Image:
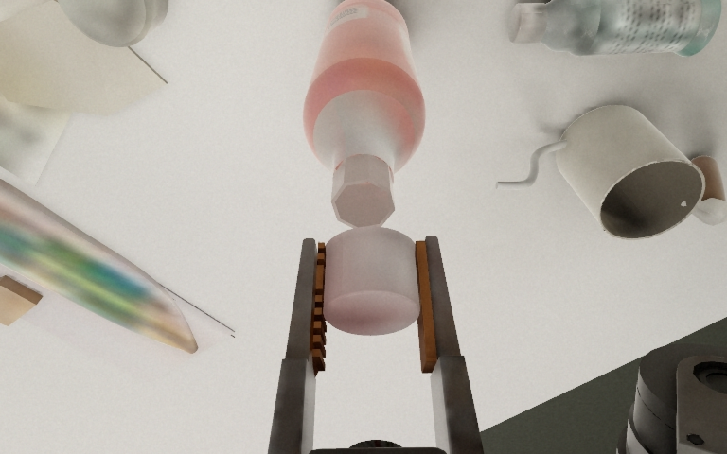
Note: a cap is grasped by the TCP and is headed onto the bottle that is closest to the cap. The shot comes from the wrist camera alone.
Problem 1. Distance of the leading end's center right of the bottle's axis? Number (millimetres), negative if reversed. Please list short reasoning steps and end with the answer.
Leading end at (370, 255), bottle at (363, 205)
Gap along the axis ≈ 25.8 mm
Pushed straight on, it lands at (369, 209)
Its miss has a component of 6.3 px right
Scale that way ≈ 2.63 px/mm
Offset = 6.3 / 2.63 = 2.4 mm
Answer: 2.4
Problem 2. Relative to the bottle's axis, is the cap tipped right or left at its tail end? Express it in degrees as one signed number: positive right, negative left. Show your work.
Leading end at (370, 255)
20 mm back along its center line: (371, 309)
If it were straight, that would be at (371, 300)
The difference has a component of 0.5 px right
At about 3.3 px/mm, that's 0.5 / 3.3 = 0.2 mm
Its tail end leans asin(0.2 / 20) = 1° that way, so its leading end points left
Answer: 1
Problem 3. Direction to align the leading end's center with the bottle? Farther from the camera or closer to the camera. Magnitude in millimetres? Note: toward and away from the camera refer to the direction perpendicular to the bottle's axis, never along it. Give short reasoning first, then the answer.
Leading end at (370, 255), bottle at (363, 205)
Gap along the axis ≈ 25.8 mm
Pushed straight on, it lands at (369, 209)
Its miss has a component of 4.4 px farther from the camera
Scale that way ≈ 2.13 px/mm
Offset = 4.4 / 2.13 = 2.1 mm
Answer: Closer, 2.1 mm
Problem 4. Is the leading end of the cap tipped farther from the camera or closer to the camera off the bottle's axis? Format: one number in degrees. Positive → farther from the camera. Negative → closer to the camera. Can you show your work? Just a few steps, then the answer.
If it were straight, the cap would be seen about 42° from end-on
It's seen about 56° from end-on
Its tail end leans 56 - 42 = 14° farther from the camera, so its leading end points closer to the camera
Answer: -14
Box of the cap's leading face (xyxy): [322, 226, 417, 279]
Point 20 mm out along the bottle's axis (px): (363, 239)
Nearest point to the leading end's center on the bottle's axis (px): (363, 250)
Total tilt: 14°
